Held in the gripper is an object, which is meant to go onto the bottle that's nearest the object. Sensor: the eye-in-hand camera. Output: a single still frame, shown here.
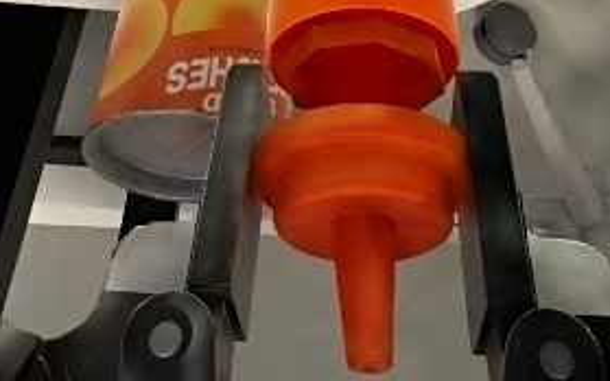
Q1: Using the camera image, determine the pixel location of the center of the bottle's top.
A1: (362, 84)
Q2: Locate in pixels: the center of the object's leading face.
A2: (361, 155)
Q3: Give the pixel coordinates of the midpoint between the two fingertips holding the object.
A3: (362, 96)
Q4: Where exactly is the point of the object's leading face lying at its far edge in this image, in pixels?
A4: (362, 199)
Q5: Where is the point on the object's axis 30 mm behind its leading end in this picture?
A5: (362, 366)
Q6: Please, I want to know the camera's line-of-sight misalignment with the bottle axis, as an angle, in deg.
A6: 60°
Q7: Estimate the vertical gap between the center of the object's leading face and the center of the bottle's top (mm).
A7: 13 mm
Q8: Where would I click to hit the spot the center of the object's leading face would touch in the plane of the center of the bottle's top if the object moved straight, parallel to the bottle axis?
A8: (361, 85)
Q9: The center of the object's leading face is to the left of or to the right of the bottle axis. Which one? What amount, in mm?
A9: 0 mm
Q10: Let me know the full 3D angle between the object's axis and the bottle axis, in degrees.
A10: 1°
